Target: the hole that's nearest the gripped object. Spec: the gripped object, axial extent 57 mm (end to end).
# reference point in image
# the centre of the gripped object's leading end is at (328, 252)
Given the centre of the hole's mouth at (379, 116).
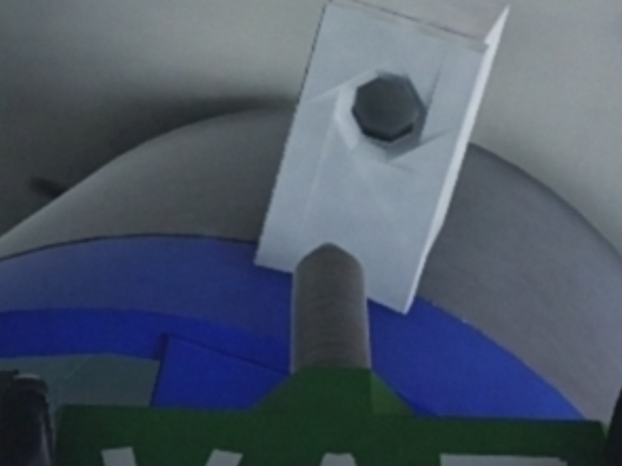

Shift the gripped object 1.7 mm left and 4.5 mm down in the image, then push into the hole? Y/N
No. That move goes the wrong way. Swing the gripped object's back end 11.8° left and 10.5° up in the image, pivoting on its leading end. Shift the gripped object 1.7 mm left and 4.5 mm up in the image. Then slide it straight in.
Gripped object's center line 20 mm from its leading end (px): (330, 378)
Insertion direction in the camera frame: [0.14, -0.24, 0.96]
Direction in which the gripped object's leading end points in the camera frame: [-0.07, -0.42, 0.91]
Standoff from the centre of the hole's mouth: 35.2 mm
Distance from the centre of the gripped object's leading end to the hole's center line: 4.8 mm
